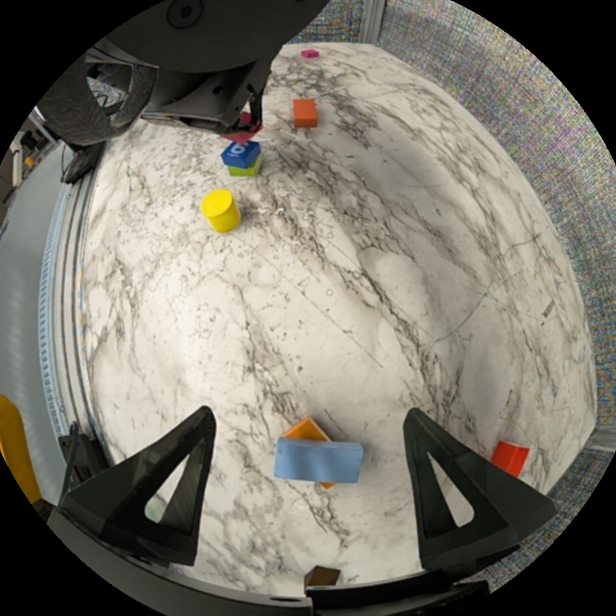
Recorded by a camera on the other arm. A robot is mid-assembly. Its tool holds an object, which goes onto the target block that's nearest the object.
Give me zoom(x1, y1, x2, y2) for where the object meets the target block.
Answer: zoom(220, 100, 320, 200)
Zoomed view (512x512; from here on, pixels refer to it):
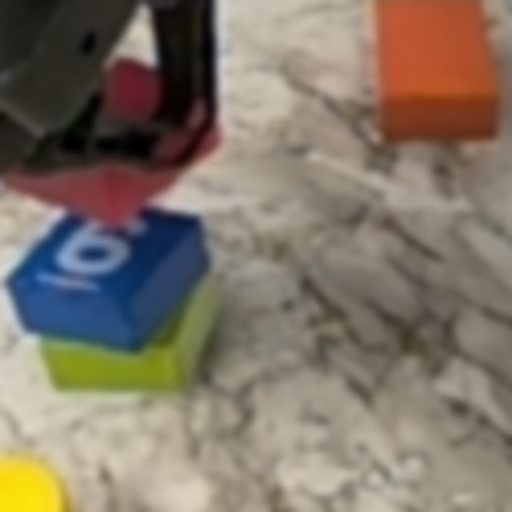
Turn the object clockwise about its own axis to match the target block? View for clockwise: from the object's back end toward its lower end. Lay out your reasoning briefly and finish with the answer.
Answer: Across its lower end, its midline runs from (54, 209) to (161, 124)
Matched to the target block, that would run from (64, 211) to (151, 121)
So it's rolled about 9° clockwise
Final answer: no
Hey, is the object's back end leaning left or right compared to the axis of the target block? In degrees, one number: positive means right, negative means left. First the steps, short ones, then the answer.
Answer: Lower end at (109, 164)
10 mm back along its center line: (102, 124)
If it were straight, that would be at (98, 123)
The difference has a component of 2.7 px right
At about 5.67 px/mm, that's 2.7 / 5.67 = 0.5 mm
Its back end leans asin(0.5 / 10) = 3° that way, so its lower end points left
Final answer: 3
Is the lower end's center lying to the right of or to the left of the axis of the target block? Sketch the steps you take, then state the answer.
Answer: Lower end at (109, 164), target block at (101, 245)
Gap along the axis ≈ 20.2 mm
Pushed straight on, it lands at (129, 242)
Its miss has a component of 27.7 px right
Scale that way ≈ 5.14 px/mm
Offset = 27.7 / 5.14 = 5.4 mm
Final answer: right
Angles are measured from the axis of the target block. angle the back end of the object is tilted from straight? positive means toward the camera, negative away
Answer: +5°
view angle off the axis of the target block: 54°
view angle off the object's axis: 52°
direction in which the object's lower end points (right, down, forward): [-0.08, 0.14, 0.99]
